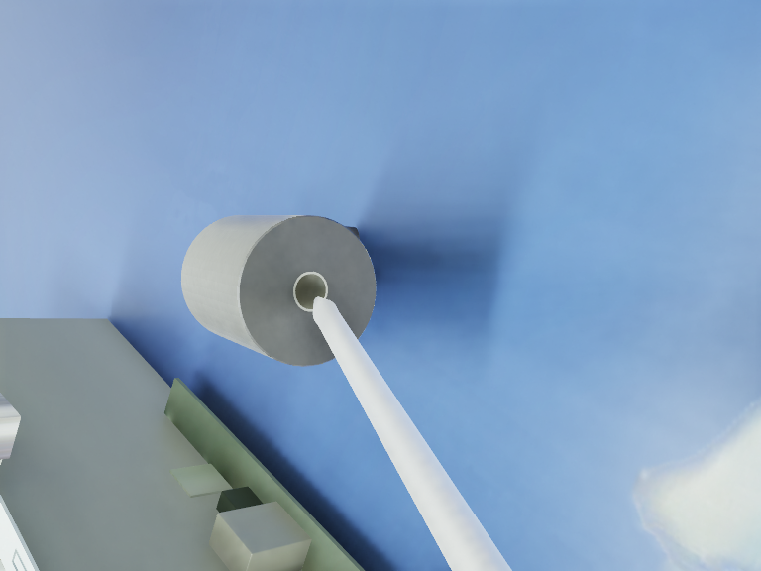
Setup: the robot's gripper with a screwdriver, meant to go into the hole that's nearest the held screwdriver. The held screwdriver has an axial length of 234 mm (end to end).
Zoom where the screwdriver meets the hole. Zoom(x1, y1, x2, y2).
zoom(280, 240, 400, 360)
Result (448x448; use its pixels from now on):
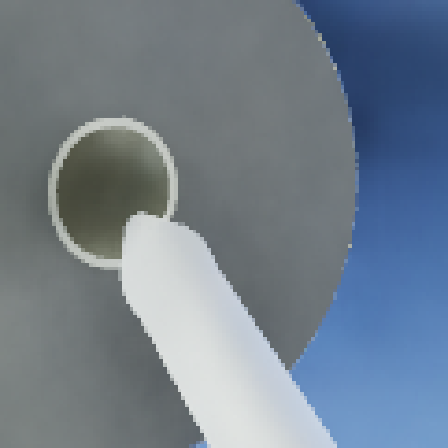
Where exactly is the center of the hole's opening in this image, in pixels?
(113, 193)
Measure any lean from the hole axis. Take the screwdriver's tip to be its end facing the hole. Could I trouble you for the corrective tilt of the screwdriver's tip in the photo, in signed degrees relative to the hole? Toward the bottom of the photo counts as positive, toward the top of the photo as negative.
+13°
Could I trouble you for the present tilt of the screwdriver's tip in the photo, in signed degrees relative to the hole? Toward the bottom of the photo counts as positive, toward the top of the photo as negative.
-13°
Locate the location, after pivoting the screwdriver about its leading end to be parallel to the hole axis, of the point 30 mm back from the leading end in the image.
(370, 281)
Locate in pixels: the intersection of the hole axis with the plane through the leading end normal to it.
(128, 196)
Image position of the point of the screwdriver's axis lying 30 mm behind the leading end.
(219, 378)
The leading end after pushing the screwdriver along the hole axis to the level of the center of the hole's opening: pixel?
(124, 224)
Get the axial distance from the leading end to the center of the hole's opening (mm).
2.4 mm
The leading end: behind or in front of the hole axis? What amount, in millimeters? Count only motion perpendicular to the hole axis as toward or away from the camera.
Behind, 1.3 mm
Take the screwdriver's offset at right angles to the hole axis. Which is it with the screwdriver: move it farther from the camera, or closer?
Move it closer to the camera, 1.3 mm.
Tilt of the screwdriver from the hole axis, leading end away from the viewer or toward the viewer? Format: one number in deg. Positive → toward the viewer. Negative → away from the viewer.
-14
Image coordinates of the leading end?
(140, 228)
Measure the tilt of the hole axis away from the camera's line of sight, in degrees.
25°
